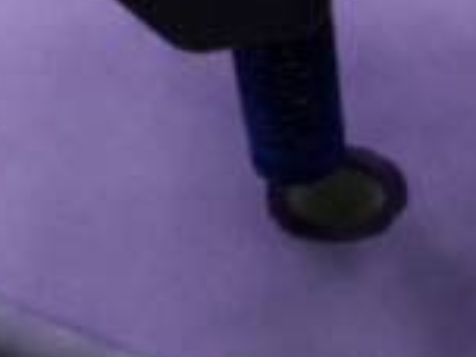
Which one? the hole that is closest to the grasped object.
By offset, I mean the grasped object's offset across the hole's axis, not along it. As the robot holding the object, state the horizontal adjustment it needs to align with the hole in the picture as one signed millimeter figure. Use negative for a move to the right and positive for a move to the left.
-3.2 mm

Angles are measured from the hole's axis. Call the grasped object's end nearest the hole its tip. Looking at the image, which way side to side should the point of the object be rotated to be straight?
Left

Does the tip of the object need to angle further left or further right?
Further left
